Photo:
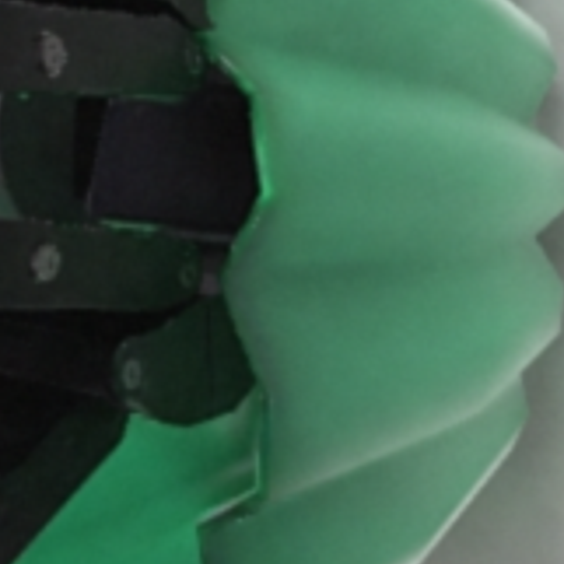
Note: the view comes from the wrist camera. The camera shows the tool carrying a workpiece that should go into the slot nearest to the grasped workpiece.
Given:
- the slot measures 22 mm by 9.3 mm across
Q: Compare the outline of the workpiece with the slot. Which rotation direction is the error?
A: Clockwise

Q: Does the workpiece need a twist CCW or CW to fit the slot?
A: It needs a 13° twist CCW.

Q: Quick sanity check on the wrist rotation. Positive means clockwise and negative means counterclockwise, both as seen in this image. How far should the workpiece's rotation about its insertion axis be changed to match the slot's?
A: -13°

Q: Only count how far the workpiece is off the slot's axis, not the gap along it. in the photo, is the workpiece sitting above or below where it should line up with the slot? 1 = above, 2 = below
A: 2

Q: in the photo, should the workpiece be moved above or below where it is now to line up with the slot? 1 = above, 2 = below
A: 1

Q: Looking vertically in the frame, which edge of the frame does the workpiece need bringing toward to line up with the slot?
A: The top edge

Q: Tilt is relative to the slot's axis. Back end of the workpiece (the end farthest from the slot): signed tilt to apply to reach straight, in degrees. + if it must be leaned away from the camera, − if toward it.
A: -8°
